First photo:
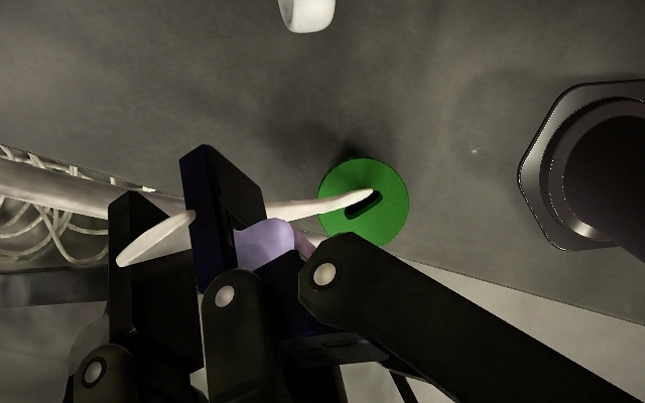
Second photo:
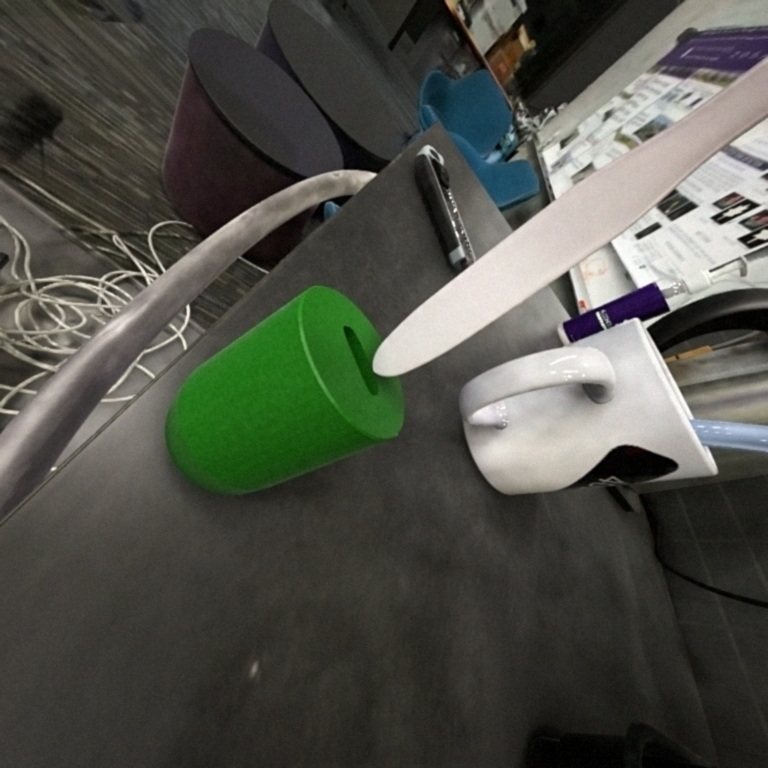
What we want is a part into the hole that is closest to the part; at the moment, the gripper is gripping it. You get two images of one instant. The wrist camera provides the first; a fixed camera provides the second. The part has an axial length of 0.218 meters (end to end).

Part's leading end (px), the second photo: (374, 371)
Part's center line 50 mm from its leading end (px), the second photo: (543, 247)
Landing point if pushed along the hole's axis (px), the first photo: (366, 195)
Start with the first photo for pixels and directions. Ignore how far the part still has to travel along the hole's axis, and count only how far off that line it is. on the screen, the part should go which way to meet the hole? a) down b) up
a
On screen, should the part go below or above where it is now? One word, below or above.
below
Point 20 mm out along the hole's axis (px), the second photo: (428, 324)
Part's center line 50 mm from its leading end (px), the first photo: (343, 200)
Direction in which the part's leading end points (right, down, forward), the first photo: [0.25, -0.05, 0.97]
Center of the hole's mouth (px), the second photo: (362, 360)
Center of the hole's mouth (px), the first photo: (362, 204)
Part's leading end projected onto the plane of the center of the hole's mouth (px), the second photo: (371, 372)
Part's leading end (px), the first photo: (366, 195)
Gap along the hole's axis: 1.0 mm
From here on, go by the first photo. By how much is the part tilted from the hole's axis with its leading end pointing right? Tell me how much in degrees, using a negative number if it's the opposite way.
12
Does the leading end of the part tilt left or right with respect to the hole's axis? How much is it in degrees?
Right, 12°
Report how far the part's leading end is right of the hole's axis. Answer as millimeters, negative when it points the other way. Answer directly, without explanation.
1.6
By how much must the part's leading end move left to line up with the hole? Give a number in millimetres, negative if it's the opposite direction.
1.6
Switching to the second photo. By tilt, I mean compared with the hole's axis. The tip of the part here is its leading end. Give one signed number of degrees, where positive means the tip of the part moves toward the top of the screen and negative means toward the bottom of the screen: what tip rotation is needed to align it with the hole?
9
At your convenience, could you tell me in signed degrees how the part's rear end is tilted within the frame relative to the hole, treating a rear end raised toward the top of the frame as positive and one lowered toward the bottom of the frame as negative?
+9°
